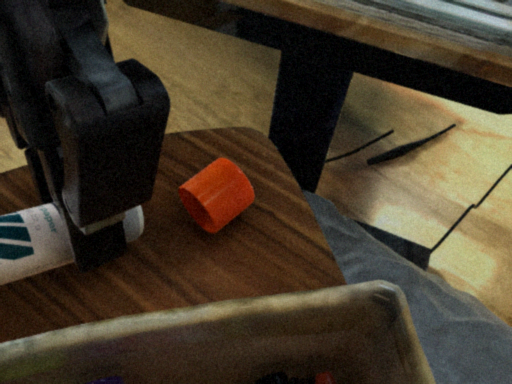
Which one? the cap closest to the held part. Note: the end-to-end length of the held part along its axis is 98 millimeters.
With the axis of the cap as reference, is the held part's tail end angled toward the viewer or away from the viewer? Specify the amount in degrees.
13° toward

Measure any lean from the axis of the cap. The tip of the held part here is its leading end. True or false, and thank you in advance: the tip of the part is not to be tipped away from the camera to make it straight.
True

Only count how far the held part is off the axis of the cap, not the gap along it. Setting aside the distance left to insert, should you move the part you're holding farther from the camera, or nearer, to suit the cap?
Nearer
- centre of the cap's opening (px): (196, 210)
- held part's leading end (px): (133, 212)
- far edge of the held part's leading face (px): (125, 217)
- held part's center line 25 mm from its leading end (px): (81, 227)
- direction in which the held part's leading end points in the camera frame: [0.80, -0.24, 0.56]
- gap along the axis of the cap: 23 mm
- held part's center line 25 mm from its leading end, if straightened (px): (88, 246)
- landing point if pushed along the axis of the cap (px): (172, 183)
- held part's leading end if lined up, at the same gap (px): (158, 240)
